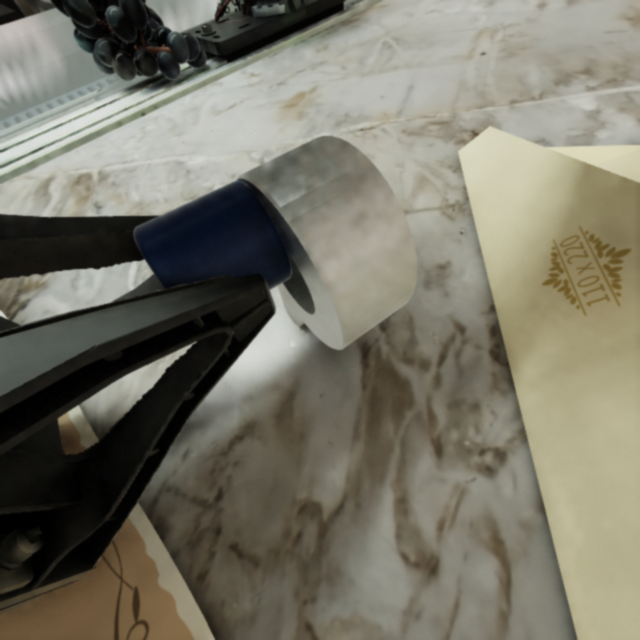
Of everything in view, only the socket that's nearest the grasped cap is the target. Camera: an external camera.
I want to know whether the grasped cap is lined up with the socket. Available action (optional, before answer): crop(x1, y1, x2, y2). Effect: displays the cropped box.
crop(50, 40, 400, 390)
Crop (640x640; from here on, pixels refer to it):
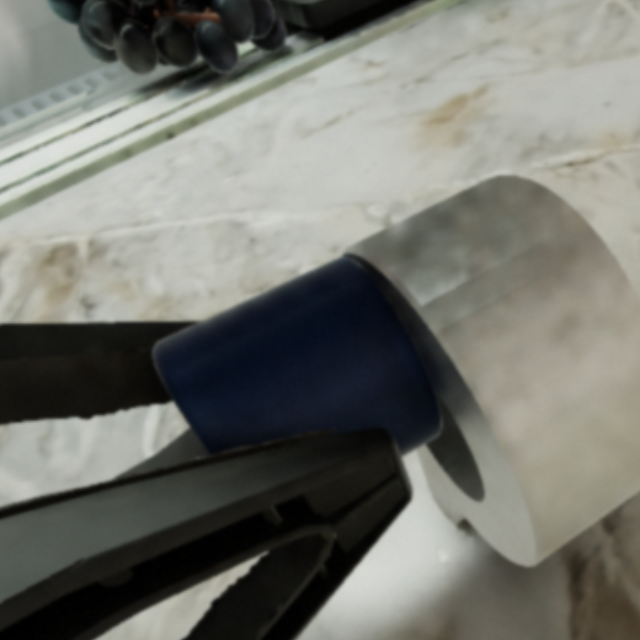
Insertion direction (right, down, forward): [0.81, -0.54, 0.22]
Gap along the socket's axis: 1 mm
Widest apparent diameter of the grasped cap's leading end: 204 px
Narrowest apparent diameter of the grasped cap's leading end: 44 px
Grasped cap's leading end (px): (390, 353)
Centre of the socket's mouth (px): (432, 426)

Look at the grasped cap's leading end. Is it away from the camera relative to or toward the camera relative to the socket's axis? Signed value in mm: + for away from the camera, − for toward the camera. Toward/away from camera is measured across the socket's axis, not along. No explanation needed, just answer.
-5
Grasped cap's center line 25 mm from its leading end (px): (220, 442)

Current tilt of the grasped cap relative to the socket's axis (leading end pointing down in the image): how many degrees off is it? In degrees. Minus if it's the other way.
1
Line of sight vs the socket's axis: 78°
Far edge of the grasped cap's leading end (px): (377, 368)
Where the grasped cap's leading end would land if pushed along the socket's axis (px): (396, 350)

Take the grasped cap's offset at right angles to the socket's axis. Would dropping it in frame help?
Yes

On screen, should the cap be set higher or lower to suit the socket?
lower
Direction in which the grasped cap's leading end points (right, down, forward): [0.81, -0.53, 0.24]
